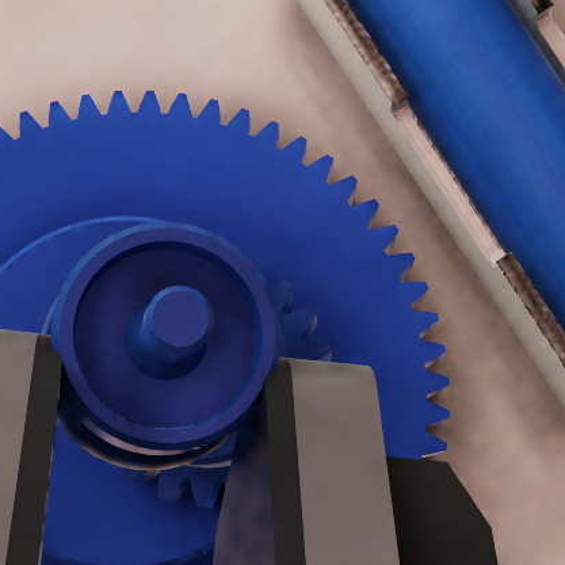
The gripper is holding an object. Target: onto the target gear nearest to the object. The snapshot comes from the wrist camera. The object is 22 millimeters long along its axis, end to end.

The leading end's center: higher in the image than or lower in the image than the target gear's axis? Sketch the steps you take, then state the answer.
Leading end at (148, 362), target gear at (200, 369)
Gap along the axis ≈ 22.4 mm
Pushed straight on, it lands at (174, 387)
Its miss has a component of 18.6 px down in the image
Scale that way ≈ 12.48 px/mm
Offset = 18.6 / 12.48 = 1.5 mm
=> Lower
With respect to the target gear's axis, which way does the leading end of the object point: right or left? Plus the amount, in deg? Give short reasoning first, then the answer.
Leading end at (148, 362)
20 mm back along its center line: (176, 323)
If it were straight, that would be at (114, 328)
The difference has a component of 61.9 px right
At about 18.47 px/mm, that's 61.9 / 18.47 = 3.4 mm
Its back end leans asin(3.4 / 20) = 10° that way, so its leading end points left
=> 10 deg left
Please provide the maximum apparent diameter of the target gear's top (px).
191
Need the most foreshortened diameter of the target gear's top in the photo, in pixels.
187
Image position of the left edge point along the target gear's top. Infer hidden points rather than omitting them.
(105, 369)
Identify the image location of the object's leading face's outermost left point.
(38, 360)
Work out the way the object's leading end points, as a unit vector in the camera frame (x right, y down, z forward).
[-0.15, 0.07, 0.99]
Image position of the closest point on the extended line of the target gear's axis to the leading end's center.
(180, 339)
